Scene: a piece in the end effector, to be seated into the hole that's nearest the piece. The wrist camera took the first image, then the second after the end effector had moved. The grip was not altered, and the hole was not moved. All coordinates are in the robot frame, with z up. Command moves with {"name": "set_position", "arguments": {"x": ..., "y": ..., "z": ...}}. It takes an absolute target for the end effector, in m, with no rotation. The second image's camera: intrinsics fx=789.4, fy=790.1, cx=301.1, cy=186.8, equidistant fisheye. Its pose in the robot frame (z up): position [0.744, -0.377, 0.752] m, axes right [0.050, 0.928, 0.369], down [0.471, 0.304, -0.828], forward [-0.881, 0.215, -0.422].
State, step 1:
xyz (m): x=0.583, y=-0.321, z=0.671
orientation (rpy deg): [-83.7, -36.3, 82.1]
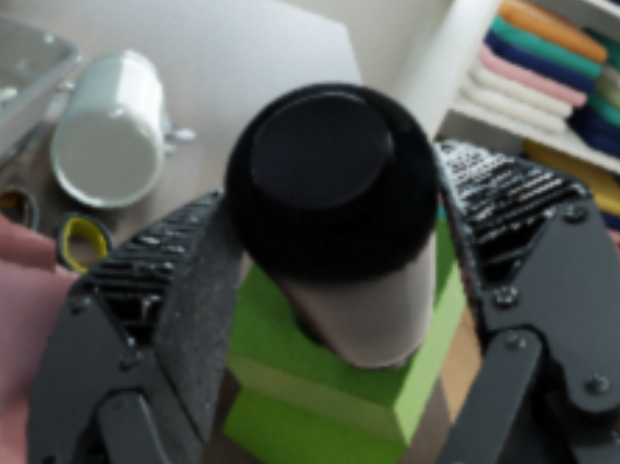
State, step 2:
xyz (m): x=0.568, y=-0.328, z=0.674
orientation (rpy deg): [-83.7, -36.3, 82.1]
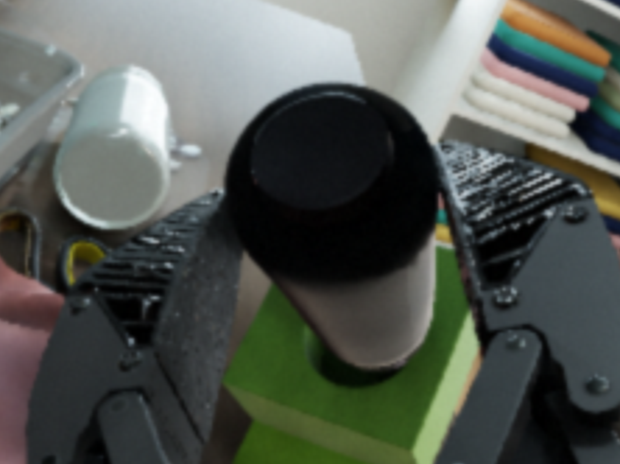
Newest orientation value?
[-83.7, -36.3, 82.1]
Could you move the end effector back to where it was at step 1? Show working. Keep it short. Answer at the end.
Now at x=0.568, y=-0.328, z=0.674
Move by x=0.015, y=0.007, z=-0.003
x: 0.568 + 0.015 = 0.583
y: -0.328 + 0.007 = -0.321
z: 0.674 - 0.003 = 0.671
=> {"name": "set_position", "arguments": {"x": 0.583, "y": -0.321, "z": 0.671}}
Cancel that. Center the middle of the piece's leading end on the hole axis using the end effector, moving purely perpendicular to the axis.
{"name": "set_position", "arguments": {"x": 0.568, "y": -0.333, "z": 0.670}}
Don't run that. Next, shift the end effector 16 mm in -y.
{"name": "set_position", "arguments": {"x": 0.568, "y": -0.344, "z": 0.674}}
